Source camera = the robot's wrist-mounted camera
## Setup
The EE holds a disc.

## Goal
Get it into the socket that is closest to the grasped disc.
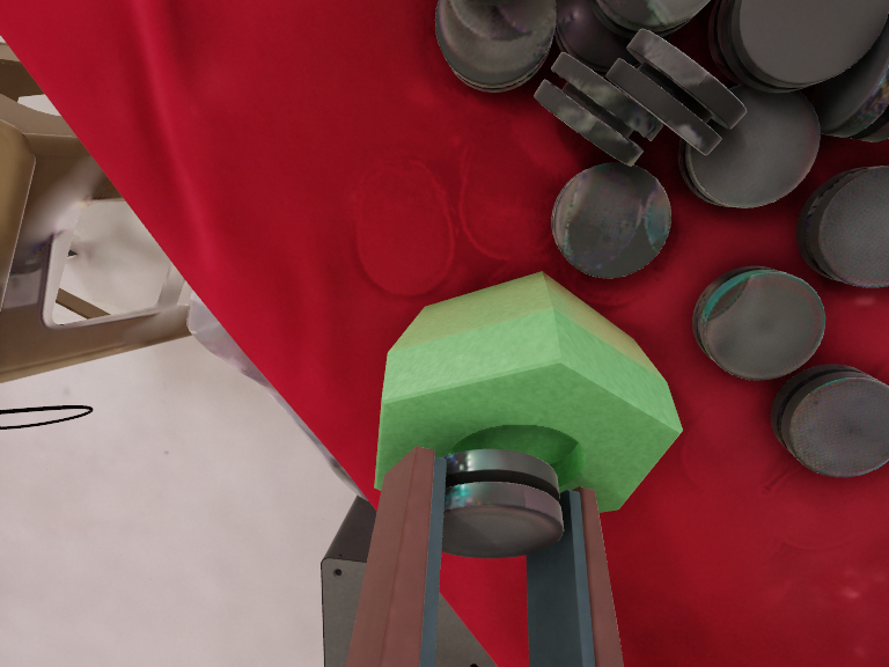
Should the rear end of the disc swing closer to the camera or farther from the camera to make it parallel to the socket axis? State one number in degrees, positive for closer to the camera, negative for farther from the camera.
3
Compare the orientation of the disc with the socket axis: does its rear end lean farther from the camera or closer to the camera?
Farther
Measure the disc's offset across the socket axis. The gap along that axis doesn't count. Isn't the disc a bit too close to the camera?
Yes
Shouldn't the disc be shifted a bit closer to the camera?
No
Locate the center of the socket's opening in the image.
(515, 463)
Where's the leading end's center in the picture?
(487, 481)
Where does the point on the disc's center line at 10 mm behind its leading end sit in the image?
(489, 522)
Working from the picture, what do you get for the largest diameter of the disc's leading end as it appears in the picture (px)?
138
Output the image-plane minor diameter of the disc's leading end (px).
61
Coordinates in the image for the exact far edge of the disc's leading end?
(490, 509)
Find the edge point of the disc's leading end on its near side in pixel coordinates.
(484, 447)
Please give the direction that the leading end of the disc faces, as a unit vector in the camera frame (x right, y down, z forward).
[0.02, -0.76, 0.65]
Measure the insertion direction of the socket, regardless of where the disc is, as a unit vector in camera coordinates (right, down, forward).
[0.02, -0.72, 0.69]
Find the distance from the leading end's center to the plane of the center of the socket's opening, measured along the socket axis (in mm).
8.1
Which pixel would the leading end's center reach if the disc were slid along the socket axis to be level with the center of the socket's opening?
(486, 452)
